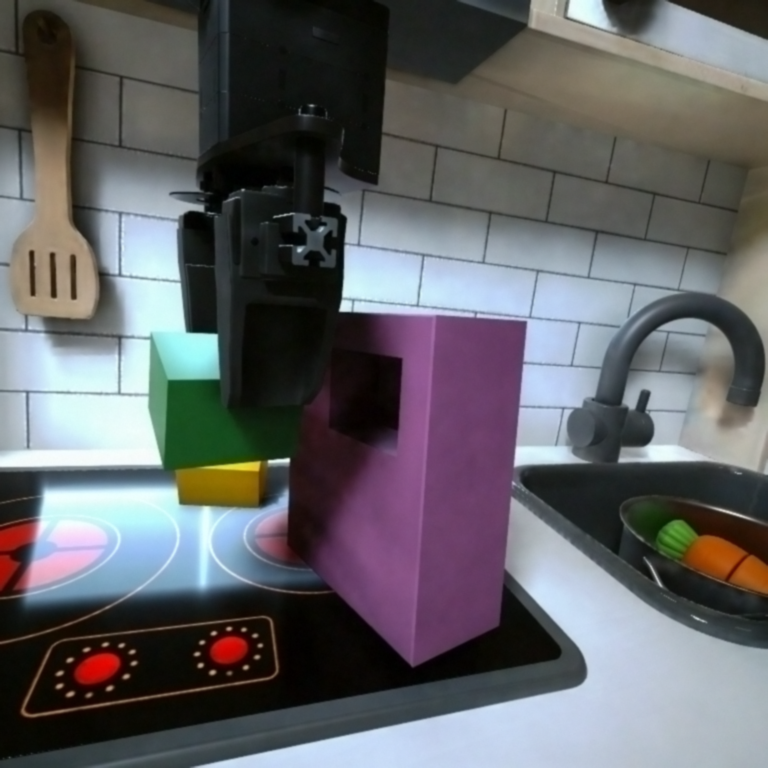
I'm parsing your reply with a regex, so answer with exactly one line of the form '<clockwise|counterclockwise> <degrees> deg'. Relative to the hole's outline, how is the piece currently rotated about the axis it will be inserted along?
clockwise 15 deg
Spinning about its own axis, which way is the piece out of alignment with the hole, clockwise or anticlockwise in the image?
It's out clockwise.
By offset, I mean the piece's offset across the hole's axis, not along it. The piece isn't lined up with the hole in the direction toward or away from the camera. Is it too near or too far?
Too far
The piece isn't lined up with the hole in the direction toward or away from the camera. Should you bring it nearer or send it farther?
Nearer
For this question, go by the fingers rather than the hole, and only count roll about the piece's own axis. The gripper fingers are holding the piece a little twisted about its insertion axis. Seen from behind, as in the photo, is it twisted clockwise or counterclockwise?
Clockwise
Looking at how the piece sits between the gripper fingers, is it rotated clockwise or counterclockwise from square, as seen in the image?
Clockwise
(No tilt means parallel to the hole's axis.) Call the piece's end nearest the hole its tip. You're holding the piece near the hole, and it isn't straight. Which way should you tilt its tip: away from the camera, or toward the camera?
away
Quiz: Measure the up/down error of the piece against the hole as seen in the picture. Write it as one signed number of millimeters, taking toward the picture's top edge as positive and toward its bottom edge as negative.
+2.9 mm
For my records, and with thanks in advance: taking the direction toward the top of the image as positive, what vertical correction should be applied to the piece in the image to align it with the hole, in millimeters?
-2.9 mm
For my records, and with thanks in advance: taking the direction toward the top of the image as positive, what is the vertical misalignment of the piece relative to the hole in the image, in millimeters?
+2.9 mm
